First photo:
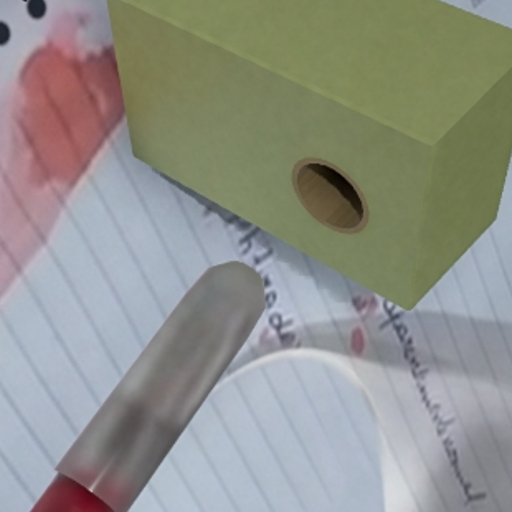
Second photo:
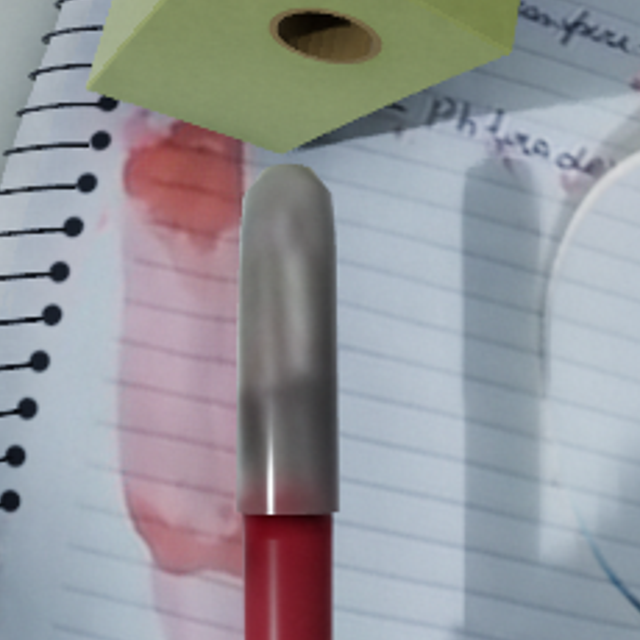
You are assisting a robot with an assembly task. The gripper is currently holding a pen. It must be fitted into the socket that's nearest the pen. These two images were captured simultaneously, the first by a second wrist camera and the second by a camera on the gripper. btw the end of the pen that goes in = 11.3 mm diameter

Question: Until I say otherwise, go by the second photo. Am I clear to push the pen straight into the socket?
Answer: No. Tilt the pen's tail end 11 degrees to the left, pivoting on its leading end. Move the pen 0.8 mm to the right. Then guide it straight in.
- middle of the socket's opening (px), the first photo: (329, 196)
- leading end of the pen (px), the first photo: (249, 270)
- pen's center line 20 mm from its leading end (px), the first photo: (171, 378)
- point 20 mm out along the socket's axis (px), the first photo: (244, 280)
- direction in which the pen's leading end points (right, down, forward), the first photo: [0.59, -0.80, 0.15]
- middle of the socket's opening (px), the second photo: (325, 37)
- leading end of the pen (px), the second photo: (288, 167)
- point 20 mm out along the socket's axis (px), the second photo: (292, 180)
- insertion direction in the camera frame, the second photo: [0.19, -0.98, -0.06]
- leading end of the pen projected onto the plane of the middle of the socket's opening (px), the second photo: (318, 35)
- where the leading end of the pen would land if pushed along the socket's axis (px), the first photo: (328, 192)
